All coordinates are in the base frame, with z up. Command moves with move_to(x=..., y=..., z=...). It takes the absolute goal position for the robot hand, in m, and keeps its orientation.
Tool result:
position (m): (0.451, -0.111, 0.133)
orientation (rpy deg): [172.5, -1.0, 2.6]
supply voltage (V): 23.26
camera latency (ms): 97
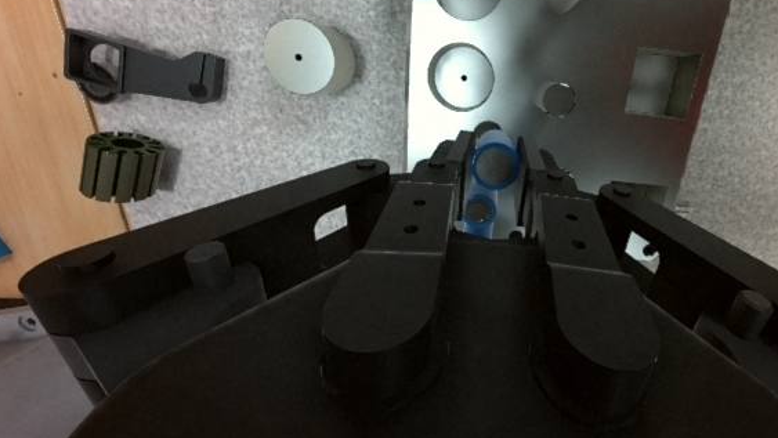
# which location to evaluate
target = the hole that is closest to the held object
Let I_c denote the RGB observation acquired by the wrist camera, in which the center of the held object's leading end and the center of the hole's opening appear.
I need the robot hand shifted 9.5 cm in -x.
move_to(x=0.356, y=-0.111, z=0.133)
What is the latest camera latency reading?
97 ms
